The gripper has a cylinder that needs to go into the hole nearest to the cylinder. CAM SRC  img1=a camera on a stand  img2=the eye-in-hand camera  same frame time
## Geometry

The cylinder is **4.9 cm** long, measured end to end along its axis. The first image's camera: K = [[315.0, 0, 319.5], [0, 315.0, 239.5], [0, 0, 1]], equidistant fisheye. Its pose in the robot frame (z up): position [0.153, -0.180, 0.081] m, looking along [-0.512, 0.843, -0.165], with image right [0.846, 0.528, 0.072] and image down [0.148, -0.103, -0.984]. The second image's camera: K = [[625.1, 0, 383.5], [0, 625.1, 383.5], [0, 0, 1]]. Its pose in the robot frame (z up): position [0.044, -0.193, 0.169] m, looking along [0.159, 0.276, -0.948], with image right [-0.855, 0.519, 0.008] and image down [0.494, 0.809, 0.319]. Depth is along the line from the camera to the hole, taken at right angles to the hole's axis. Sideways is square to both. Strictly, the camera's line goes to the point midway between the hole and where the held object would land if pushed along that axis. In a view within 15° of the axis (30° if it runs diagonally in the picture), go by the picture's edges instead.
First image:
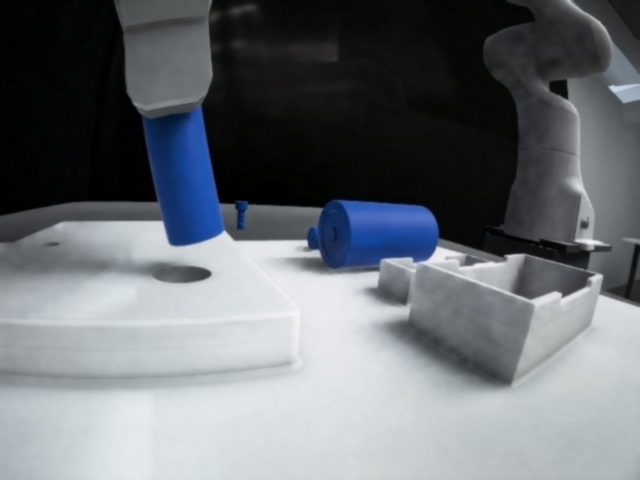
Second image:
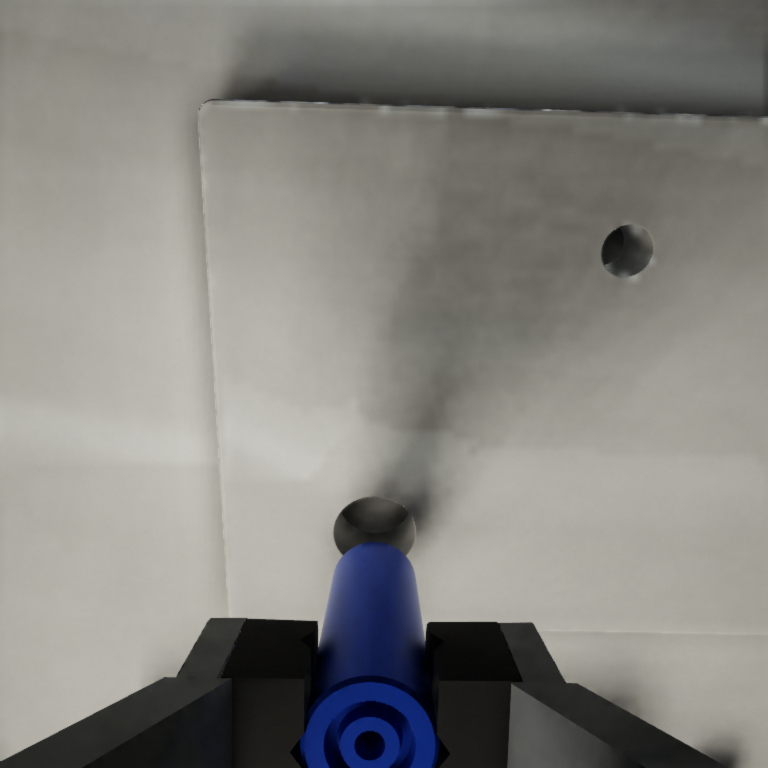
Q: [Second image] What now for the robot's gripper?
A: Tilt the cylinder's tail end 15 deg further from the camera, pivoting on its leading end. Shift the cylinder 4.5 mm nearer to the camera. Then slide it straight in.
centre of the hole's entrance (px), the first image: [181, 273]
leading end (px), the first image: [197, 237]
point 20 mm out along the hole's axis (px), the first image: [181, 200]
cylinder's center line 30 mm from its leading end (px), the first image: [174, 128]
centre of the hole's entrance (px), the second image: [374, 533]
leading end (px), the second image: [374, 581]
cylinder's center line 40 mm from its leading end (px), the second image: [371, 699]
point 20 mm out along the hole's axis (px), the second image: [374, 595]
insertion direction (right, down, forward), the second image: [-0.01, -0.32, 0.95]
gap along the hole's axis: 10.0 mm
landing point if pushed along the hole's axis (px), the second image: [374, 552]
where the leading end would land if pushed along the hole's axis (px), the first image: [197, 272]
